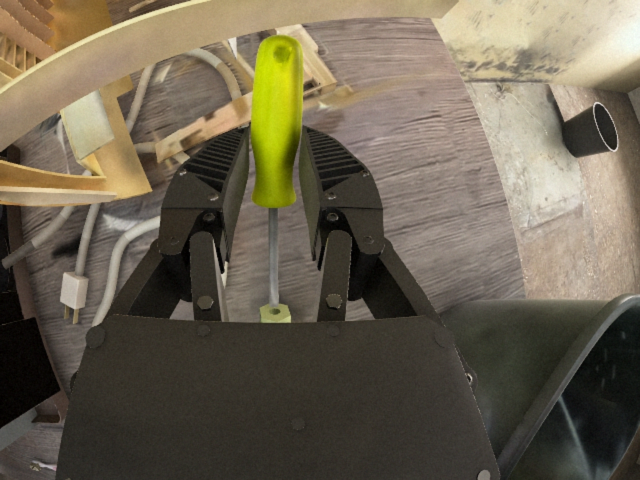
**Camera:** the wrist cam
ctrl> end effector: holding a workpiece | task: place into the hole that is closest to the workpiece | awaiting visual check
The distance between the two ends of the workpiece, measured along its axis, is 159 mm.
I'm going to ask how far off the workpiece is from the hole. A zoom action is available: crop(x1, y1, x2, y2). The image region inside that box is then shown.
crop(220, 260, 320, 360)
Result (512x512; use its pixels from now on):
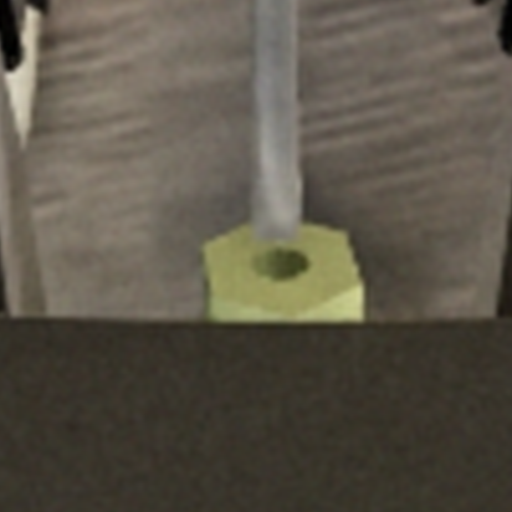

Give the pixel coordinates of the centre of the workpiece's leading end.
[276, 240]

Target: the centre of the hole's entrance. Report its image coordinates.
[280, 264]

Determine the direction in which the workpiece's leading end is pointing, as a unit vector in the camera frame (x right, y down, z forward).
[-0.07, 0.91, 0.41]

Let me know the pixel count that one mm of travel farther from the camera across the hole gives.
4.9

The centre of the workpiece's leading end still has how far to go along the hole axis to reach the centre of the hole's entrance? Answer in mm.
1.5 mm

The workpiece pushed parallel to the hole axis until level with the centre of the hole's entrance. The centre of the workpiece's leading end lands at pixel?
[276, 249]

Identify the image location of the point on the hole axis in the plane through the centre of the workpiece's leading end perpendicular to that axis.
[280, 255]

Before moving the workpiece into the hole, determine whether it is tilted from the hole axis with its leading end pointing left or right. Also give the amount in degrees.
0 deg

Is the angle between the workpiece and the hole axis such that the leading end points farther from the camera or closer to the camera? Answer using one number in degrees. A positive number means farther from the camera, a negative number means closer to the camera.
0

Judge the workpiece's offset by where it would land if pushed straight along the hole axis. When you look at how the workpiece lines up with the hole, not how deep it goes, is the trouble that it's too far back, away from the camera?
Yes

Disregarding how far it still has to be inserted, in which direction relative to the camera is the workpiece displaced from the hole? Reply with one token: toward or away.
away

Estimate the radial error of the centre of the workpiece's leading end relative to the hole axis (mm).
3.2 mm
